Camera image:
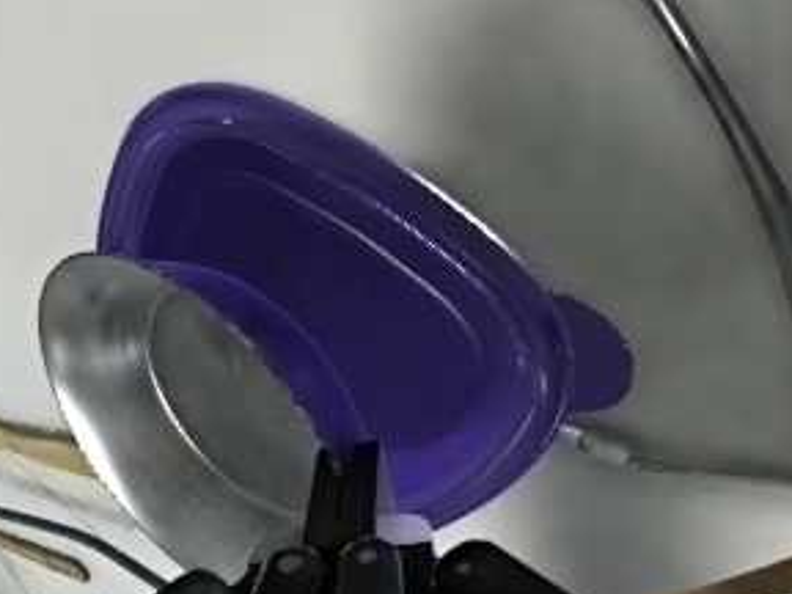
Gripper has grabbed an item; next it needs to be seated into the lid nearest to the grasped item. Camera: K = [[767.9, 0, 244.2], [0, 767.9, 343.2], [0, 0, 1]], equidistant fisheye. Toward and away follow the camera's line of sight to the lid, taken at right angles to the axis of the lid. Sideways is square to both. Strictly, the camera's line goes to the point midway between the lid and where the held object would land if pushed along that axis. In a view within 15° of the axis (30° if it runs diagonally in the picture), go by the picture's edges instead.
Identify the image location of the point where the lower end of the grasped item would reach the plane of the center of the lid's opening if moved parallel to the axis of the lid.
(290, 353)

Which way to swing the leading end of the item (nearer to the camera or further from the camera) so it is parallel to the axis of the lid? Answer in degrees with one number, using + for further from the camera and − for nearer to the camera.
0

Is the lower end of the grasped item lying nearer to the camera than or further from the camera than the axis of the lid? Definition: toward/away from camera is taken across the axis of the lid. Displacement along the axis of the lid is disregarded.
Nearer

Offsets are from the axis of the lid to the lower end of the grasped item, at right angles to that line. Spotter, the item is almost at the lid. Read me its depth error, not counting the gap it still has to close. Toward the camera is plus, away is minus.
+6.4 mm

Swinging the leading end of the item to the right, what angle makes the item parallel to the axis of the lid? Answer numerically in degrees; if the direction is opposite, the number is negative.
-11

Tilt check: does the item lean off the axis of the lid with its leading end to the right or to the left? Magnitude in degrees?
11 degrees right

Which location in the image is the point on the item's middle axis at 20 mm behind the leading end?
(202, 442)

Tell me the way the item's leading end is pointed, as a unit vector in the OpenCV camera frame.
[0.67, -0.49, 0.56]

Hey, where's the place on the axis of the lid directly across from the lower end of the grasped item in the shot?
(242, 415)

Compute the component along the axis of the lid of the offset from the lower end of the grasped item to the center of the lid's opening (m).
0.0261

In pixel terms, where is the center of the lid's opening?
(284, 363)

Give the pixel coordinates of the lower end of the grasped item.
(247, 406)
